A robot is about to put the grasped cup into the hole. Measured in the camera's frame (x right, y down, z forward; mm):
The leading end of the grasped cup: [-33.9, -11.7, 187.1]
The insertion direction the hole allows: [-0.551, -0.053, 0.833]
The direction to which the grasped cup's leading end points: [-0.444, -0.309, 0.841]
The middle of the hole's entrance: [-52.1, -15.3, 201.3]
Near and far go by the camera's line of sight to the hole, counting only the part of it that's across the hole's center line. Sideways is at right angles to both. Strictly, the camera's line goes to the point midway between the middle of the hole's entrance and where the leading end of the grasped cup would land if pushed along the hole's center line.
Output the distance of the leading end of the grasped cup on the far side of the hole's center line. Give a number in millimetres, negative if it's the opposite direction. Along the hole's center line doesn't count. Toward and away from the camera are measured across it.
7.3
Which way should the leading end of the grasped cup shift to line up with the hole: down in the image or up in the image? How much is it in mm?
up, 2.7 mm
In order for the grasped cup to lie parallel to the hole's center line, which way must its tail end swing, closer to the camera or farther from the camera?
farther
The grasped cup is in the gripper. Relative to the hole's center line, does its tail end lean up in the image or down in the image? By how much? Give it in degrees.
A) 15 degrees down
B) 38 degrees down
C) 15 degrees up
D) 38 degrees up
A
